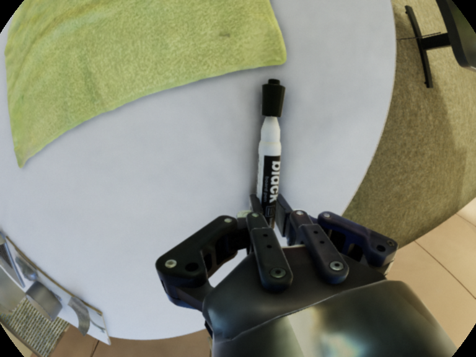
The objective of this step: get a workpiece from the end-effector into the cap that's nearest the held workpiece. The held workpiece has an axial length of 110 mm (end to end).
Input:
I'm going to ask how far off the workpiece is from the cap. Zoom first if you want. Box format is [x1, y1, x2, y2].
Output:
[230, 100, 330, 200]
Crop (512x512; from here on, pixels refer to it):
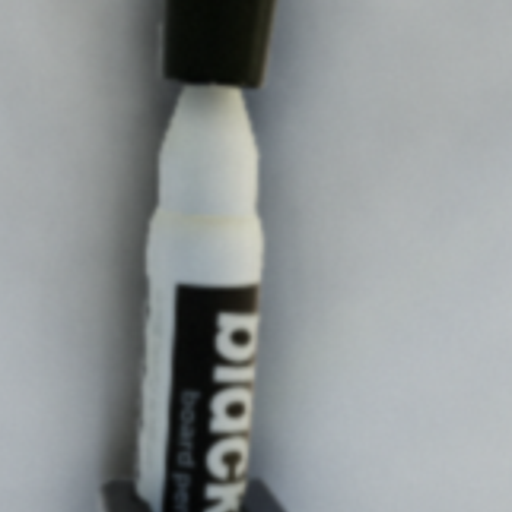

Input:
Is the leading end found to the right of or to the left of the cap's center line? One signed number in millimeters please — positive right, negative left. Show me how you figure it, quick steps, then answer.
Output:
Leading end at [211, 86], cap at [211, 81]
Gap along the axis ≈ 0.8 mm
Pushed straight in, it lands at [212, 81]
Its miss has a component of 0.6 px right
Scale that way ≈ 6.83 px/mm
Offset = 0.6 / 6.83 = 0.1 mm
Answer: 0.1
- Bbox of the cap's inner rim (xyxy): [161, 75, 261, 86]
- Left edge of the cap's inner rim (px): [161, 76]
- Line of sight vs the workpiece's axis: 88°
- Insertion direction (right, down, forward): [0.08, -0.95, -0.30]
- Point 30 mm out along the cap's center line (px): [191, 279]
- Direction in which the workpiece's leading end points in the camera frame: [0.02, -0.95, -0.30]
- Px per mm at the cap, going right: 6.8
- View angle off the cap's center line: 88°
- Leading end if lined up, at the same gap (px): [211, 86]
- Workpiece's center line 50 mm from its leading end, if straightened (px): [177, 409]
